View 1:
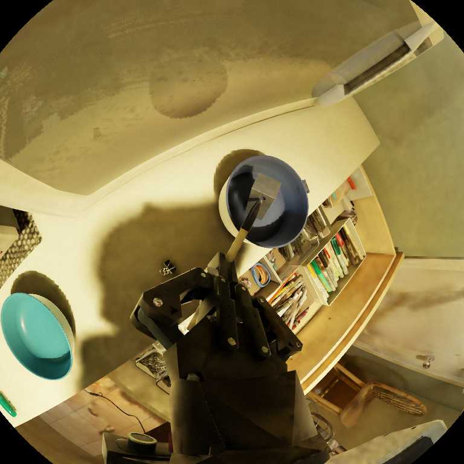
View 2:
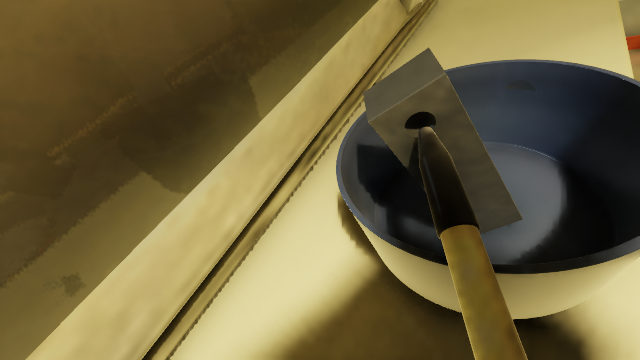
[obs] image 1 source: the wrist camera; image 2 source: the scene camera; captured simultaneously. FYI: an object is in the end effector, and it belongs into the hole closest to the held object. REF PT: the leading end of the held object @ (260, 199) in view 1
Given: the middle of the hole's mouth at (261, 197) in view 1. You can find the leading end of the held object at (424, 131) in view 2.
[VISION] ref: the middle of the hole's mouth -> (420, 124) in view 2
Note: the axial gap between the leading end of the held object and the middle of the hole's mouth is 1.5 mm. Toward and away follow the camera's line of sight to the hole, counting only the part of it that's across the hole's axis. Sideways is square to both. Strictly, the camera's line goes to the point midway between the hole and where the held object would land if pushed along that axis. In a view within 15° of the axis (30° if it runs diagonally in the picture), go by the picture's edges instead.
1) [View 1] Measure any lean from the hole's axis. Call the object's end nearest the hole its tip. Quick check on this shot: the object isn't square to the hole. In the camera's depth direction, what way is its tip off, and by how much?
Toward the camera, 7°
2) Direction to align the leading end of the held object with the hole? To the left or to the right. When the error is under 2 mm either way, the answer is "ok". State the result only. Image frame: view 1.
ok
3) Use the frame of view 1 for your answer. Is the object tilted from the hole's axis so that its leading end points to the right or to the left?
right
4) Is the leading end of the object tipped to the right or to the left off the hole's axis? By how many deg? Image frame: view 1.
right, 4°
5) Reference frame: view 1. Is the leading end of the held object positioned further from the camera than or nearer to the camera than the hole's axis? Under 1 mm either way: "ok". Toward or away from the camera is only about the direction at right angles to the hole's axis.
further
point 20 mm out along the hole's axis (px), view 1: (253, 215)
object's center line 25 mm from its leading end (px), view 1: (248, 221)
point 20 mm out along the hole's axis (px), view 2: (437, 169)
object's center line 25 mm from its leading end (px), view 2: (447, 200)
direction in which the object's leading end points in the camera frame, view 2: [0.00, -0.79, 0.62]
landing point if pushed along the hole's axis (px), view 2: (423, 128)
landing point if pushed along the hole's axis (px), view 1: (261, 198)
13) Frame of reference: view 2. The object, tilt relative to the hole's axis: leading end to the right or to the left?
right
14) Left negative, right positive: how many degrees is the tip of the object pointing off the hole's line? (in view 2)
2°
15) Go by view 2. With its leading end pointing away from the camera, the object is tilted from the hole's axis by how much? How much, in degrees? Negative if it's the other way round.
-7
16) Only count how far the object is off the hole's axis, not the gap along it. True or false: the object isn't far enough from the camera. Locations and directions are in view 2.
False
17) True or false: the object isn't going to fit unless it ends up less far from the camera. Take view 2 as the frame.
True
